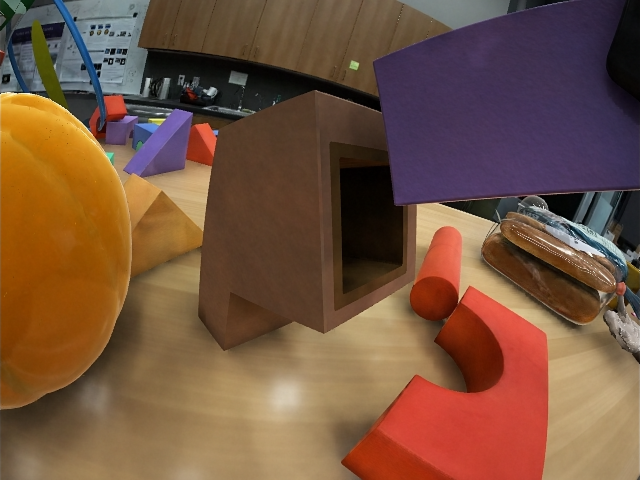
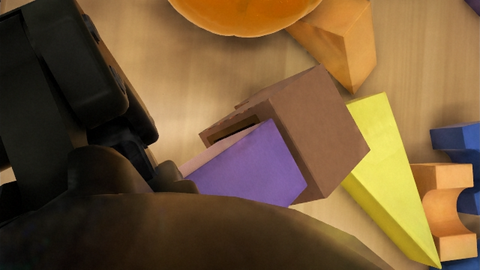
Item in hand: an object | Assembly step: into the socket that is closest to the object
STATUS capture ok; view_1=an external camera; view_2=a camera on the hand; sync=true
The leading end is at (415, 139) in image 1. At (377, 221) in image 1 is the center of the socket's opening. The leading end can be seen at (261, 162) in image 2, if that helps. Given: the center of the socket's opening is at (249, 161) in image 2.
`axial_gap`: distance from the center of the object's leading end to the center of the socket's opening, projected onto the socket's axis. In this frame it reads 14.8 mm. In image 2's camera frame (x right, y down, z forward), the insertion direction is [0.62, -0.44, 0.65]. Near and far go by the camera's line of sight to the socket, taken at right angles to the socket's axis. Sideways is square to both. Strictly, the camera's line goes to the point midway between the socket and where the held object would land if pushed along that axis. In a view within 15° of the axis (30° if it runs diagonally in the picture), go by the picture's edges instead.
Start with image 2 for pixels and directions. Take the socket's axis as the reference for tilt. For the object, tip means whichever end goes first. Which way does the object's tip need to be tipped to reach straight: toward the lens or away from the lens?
Toward the lens, by 7.2°.
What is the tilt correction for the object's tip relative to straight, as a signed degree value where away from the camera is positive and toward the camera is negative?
-7.2°
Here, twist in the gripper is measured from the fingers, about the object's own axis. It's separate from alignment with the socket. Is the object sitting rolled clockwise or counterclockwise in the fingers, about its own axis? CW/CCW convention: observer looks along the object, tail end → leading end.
counterclockwise
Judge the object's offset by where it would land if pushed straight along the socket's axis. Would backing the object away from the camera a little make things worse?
No
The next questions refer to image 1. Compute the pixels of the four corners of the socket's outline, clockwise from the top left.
(338, 157), (402, 164), (402, 265), (342, 294)
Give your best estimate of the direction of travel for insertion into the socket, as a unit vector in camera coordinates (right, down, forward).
[-0.73, -0.10, 0.68]
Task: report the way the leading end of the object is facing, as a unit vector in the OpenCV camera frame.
[-0.70, 0.02, 0.71]
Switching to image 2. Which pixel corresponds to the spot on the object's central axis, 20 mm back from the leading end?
(238, 180)
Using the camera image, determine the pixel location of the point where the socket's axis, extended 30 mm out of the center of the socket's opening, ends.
(214, 188)
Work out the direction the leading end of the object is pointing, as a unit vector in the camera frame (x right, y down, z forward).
[0.55, -0.38, 0.74]
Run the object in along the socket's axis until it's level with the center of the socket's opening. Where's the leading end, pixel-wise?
(278, 148)
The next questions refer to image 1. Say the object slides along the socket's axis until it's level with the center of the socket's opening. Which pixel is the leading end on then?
(373, 143)
